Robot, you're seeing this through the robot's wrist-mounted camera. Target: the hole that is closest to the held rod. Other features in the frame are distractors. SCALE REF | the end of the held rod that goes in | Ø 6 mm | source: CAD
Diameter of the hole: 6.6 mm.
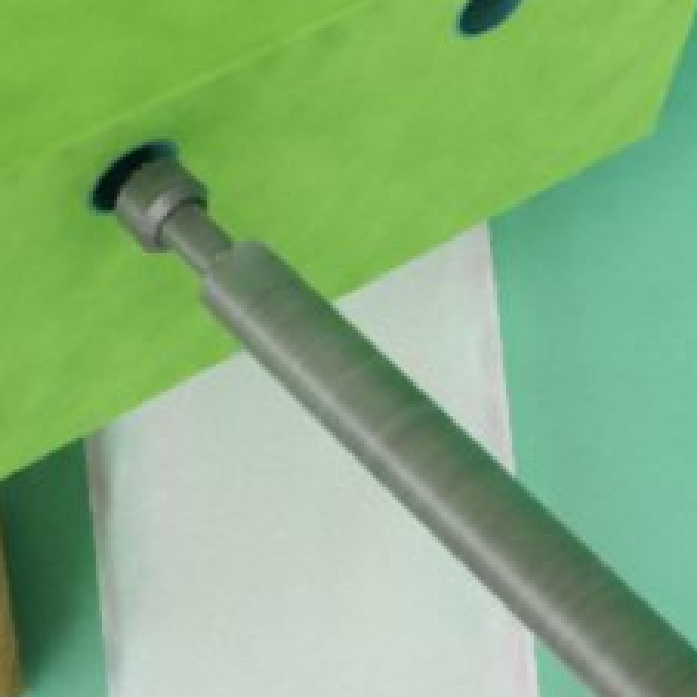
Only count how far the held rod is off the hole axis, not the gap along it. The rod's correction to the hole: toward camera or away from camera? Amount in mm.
Away from camera, 1.8 mm.
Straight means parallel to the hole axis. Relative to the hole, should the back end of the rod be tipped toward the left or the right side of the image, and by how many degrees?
Toward the left side, 8 degrees
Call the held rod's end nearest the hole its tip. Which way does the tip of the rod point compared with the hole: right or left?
Left
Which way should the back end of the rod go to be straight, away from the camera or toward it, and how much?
Away from the camera, 7 degrees.
